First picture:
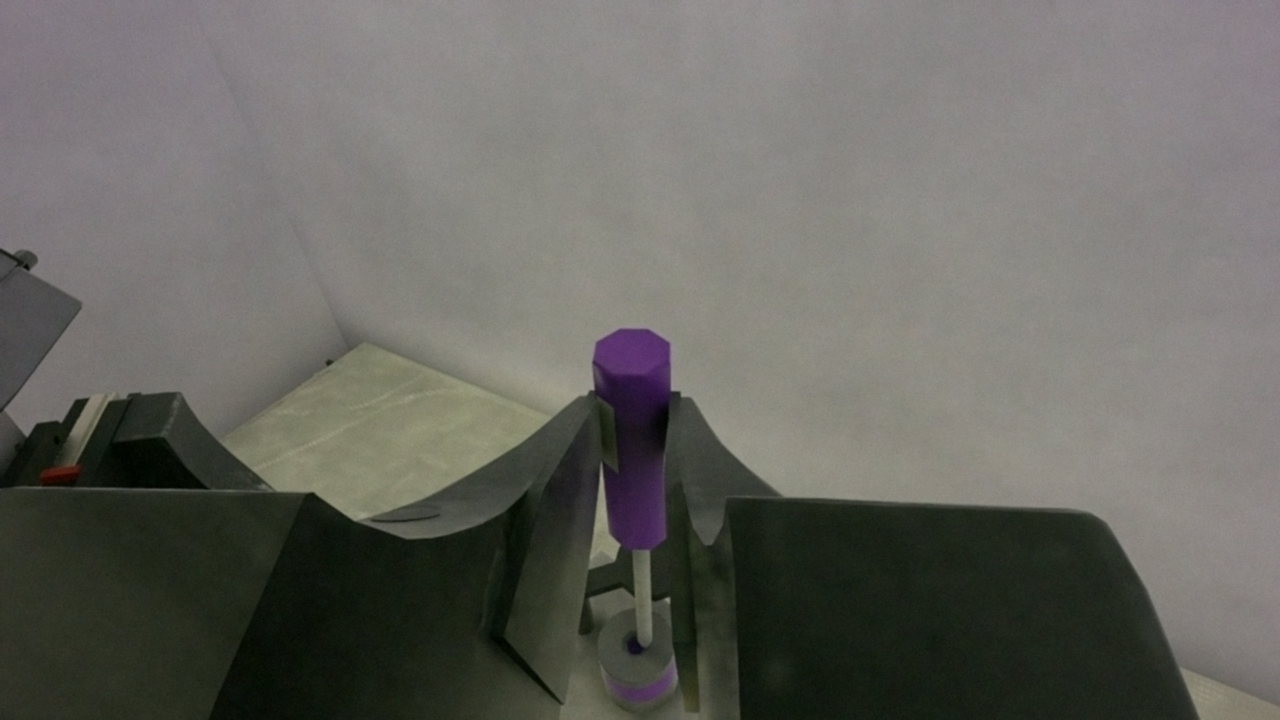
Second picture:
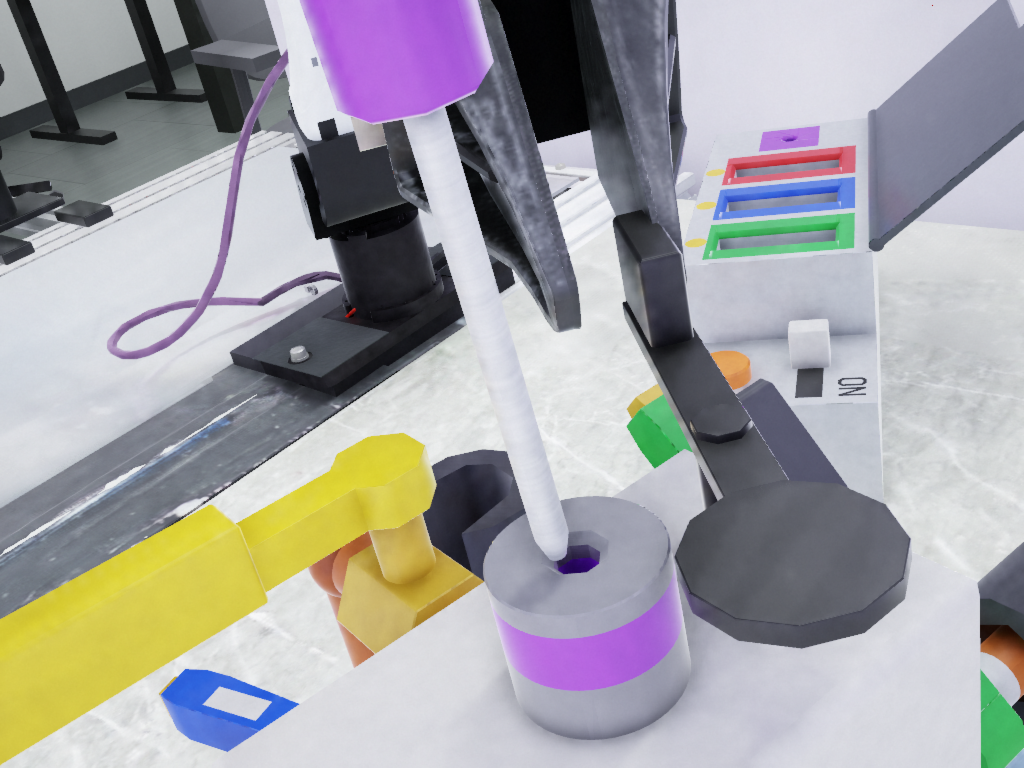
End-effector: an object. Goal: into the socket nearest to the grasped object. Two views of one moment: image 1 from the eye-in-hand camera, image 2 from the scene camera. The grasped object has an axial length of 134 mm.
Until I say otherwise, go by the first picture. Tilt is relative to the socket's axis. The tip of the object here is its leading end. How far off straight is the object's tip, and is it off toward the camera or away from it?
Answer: 3°, away from the camera

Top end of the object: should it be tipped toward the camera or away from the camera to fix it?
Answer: away

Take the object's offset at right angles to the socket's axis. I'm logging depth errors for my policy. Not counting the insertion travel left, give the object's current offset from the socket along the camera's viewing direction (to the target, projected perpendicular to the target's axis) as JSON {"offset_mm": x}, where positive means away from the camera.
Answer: {"offset_mm": -2.2}

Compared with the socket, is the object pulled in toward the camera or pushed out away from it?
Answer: Pulled in

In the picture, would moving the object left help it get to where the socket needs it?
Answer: Yes

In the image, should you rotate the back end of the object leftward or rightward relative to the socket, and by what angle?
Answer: Leftward, 3°
